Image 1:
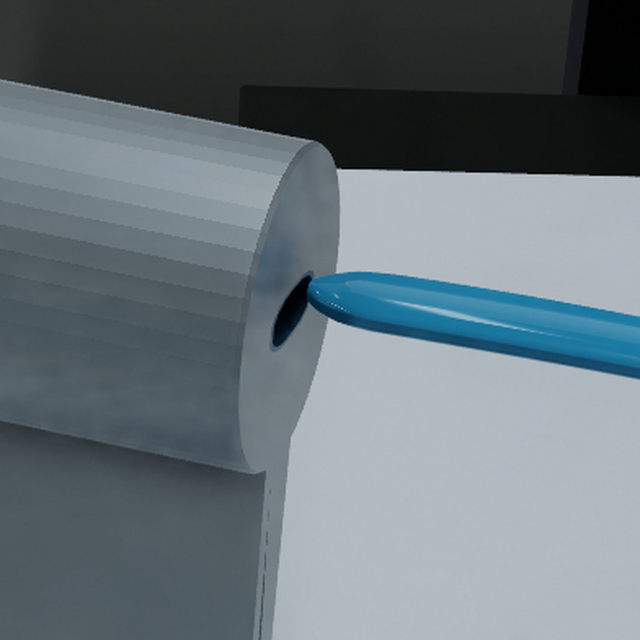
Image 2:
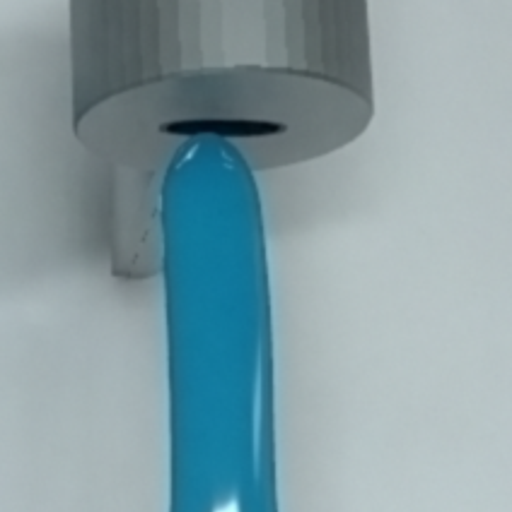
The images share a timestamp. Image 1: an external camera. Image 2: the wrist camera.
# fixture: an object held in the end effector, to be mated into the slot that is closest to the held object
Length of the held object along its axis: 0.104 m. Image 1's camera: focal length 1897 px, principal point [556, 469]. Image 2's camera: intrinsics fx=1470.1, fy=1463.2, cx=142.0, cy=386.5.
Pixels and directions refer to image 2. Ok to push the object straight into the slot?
No. Shift the object 2 mm right and 5 mm away from the camera. Then slide it straight in.
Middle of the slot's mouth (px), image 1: [292, 310]
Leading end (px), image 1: [310, 289]
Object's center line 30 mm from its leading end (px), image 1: [592, 339]
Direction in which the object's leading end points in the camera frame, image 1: [-0.98, -0.18, 0.11]
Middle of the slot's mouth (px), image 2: [223, 128]
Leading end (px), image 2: [206, 136]
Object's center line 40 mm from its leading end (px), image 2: [222, 472]
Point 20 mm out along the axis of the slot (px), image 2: [231, 288]
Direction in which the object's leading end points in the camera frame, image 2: [-0.04, -0.98, 0.20]
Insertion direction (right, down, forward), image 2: [-0.04, -0.98, 0.17]
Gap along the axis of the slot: 3 mm
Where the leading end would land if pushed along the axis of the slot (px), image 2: [205, 115]
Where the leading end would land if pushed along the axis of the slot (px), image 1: [287, 284]
